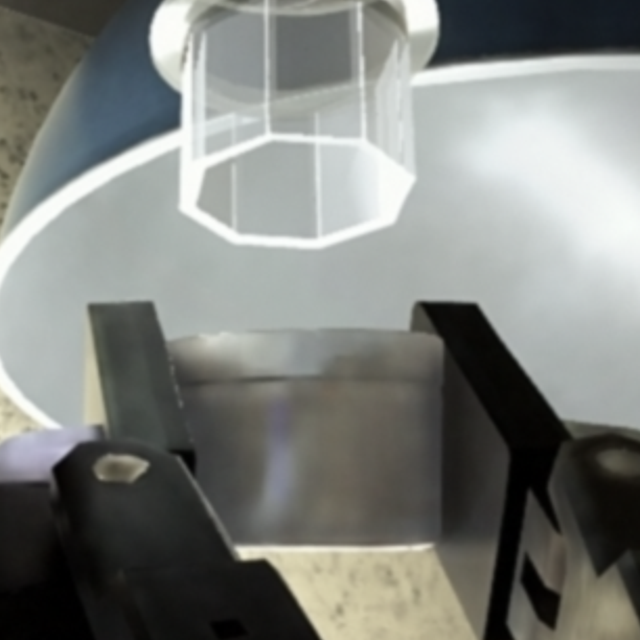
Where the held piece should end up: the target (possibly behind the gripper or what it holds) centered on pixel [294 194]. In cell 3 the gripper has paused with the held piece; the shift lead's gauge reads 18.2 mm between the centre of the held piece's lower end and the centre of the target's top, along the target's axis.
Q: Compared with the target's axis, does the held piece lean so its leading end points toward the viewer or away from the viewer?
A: toward
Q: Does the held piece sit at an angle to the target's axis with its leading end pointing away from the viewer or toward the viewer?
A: toward
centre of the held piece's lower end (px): (293, 345)
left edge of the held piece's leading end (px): (146, 348)
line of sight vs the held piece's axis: 83.8°
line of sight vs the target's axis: 61.2°
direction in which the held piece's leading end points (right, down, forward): [-0.01, -1.00, 0.08]
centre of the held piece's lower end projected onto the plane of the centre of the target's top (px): (291, 194)
